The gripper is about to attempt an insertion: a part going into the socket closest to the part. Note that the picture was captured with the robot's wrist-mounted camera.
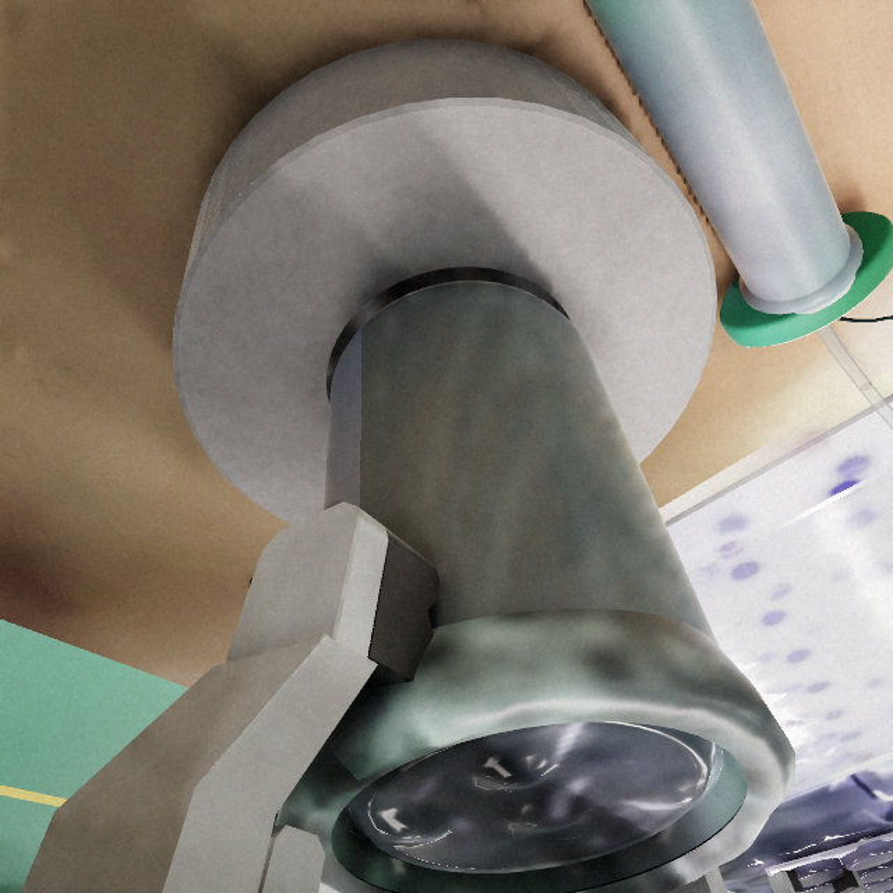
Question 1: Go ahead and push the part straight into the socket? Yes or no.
No. Swing the part's rear end 3° to the right and 3° away from the viewer, pivoting on its leading end. Move the part 0.9 mm to the left and 1.3 mm away from the viewer. Then push it straight in.
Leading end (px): (461, 392)
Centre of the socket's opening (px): (455, 382)
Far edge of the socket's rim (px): (477, 467)
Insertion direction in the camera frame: [-0.15, -0.68, 0.72]
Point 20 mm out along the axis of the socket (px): (469, 438)
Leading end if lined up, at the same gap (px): (459, 397)
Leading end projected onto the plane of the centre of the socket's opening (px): (457, 376)
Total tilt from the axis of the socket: 4°
